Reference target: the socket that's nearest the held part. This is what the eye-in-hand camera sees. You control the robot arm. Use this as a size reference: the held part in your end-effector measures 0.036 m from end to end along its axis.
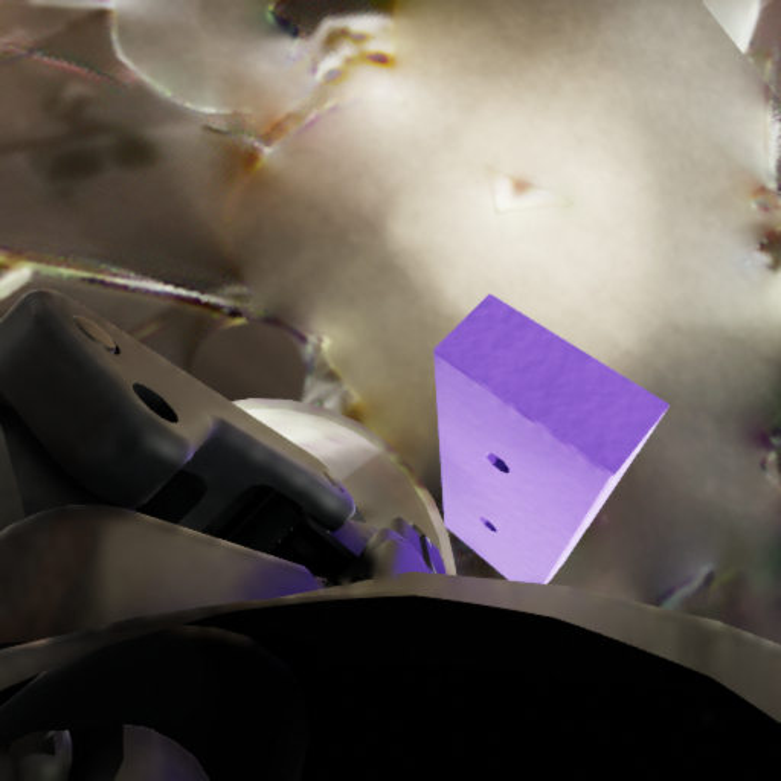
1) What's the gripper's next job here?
Tilt the held part's back end 8° closer to the camera, pivoting on its leading end. Move the held part 0.4 cm right and 0.2 cm closer to the camera. Then guide it straight in.

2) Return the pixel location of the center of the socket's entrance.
(497, 463)

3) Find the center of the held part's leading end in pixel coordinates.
(419, 529)

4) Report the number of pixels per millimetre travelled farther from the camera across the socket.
1.3

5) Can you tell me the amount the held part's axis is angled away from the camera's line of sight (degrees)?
88°

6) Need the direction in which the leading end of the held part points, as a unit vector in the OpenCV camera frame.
[0.69, -0.70, 0.16]

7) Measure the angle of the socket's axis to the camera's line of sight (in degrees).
71°

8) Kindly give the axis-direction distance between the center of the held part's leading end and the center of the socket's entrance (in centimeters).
2.7 cm

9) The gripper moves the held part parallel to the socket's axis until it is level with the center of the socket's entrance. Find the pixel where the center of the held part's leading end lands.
(485, 455)

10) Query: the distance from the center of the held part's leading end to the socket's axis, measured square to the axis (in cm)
0.4 cm
